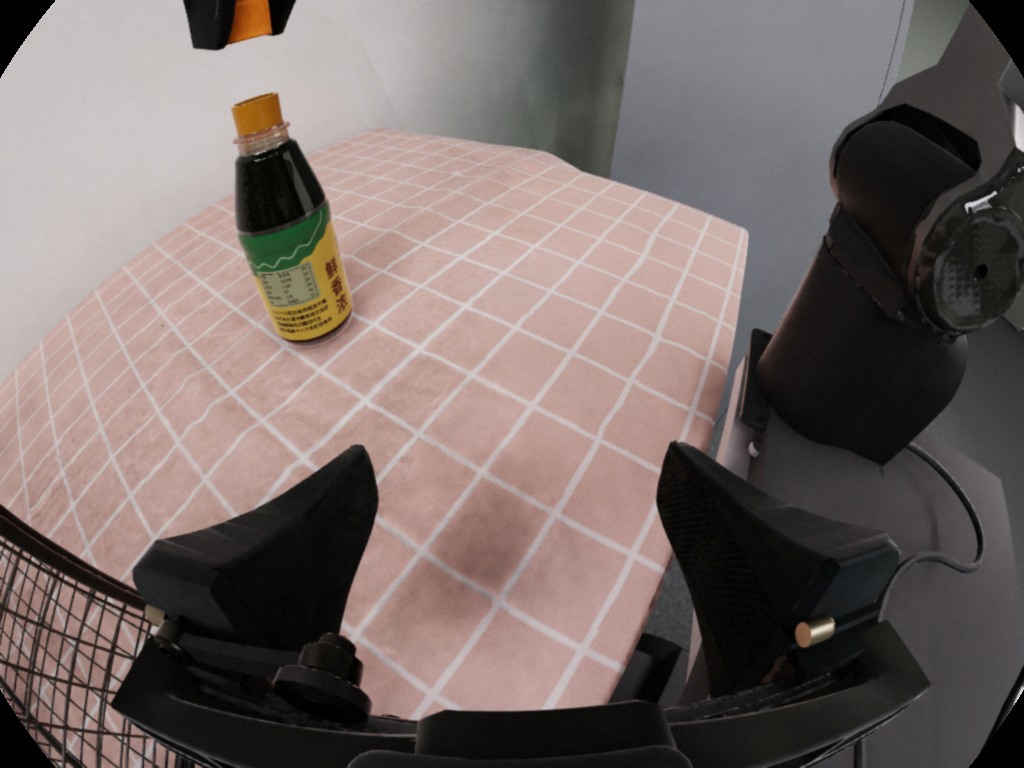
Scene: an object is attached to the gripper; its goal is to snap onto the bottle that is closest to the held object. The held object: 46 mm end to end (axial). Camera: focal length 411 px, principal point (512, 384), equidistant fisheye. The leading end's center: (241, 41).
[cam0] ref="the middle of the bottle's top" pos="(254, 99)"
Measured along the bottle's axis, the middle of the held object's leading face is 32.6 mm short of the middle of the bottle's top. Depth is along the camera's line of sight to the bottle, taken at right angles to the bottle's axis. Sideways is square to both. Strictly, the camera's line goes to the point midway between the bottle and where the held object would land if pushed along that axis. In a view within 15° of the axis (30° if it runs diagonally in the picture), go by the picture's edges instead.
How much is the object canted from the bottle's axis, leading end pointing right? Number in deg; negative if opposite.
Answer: -2
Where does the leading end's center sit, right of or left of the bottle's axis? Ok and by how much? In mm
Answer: Left, 1.5 mm
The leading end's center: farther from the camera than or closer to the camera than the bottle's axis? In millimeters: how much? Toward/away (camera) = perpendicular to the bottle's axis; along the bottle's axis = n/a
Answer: Can't tell exactly from this view: probably between 2.0 mm closer and 23.0 mm farther. A closer look or another angle would help.
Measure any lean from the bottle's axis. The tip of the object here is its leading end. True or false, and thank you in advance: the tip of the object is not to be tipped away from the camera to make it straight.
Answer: True
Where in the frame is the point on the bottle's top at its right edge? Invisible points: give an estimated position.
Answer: (278, 91)
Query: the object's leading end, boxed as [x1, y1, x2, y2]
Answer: [210, 33, 272, 50]
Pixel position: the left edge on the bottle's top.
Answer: (229, 107)
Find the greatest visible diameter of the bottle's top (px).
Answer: 50 px
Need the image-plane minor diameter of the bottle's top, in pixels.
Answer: 4 px
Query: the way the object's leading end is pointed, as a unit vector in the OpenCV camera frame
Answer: [-0.09, 0.63, 0.77]
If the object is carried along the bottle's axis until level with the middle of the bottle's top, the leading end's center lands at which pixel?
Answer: (251, 99)
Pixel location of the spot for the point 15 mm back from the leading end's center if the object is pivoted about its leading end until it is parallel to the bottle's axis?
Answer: (237, 13)
